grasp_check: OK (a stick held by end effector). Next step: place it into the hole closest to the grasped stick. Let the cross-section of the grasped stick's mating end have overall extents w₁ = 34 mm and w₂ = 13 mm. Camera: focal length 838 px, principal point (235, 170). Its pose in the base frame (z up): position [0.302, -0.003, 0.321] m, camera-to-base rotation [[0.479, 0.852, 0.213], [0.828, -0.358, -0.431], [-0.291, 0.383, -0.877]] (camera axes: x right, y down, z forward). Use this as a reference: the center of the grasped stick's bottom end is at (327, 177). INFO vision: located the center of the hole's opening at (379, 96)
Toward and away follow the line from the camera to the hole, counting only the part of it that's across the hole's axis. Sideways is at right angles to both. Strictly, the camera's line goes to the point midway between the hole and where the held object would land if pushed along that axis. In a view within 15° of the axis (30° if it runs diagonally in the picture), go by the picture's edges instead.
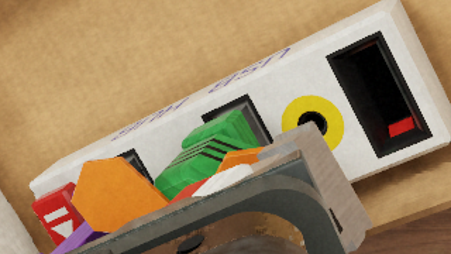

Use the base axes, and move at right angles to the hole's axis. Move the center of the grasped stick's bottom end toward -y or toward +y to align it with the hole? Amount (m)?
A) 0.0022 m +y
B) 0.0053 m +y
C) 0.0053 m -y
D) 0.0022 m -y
A

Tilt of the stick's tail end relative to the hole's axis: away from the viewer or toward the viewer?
away

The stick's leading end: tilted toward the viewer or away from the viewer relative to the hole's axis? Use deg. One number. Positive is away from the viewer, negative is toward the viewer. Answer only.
-11

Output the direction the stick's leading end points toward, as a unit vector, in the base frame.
[-0.01, 0.23, -0.97]

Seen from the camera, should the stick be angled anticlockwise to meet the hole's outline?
No

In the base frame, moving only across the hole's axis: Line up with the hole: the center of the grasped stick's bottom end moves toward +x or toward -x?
+x

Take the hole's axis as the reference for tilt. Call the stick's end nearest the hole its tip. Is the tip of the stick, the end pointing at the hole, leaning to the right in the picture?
Yes

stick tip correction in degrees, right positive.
-8

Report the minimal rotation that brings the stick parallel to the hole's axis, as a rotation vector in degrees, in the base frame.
[-13, 0, 0]

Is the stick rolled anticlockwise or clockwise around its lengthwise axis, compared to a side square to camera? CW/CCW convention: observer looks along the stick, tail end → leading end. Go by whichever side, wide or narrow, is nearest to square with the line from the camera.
clockwise

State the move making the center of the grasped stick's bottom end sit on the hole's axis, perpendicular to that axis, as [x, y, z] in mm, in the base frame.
[2.9, 2.2, 0.0]

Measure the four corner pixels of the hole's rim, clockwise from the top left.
(332, 58), (377, 37), (426, 134), (380, 152)

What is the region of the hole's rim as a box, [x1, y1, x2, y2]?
[332, 37, 426, 152]

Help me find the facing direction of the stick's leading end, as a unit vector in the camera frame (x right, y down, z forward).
[0.47, -0.46, 0.75]

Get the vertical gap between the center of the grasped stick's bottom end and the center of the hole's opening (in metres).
0.0785

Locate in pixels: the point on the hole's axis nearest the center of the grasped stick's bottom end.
(339, 183)

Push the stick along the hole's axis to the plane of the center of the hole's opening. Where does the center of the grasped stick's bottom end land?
(369, 91)

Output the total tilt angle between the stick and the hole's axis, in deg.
14
